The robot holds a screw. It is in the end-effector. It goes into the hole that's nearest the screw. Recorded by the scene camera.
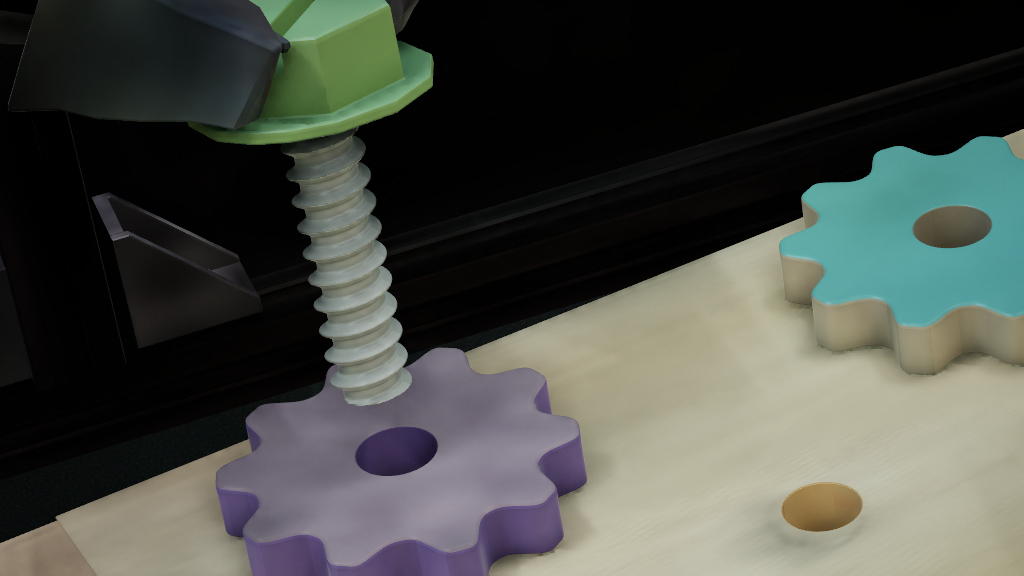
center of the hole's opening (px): (396, 450)
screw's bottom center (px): (377, 390)
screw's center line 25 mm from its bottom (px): (344, 231)
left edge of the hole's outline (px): (355, 458)
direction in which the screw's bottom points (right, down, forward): [0.17, 0.91, 0.38]
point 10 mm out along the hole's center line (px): (385, 394)
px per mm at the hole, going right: 6.9
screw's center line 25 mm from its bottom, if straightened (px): (348, 245)
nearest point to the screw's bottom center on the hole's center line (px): (385, 394)
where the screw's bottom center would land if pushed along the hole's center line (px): (388, 446)

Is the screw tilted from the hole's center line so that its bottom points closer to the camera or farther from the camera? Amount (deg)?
10° closer

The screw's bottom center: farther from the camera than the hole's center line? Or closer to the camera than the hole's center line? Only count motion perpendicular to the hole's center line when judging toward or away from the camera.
farther

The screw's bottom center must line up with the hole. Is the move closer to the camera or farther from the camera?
closer

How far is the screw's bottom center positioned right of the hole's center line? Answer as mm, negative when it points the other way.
-1.0
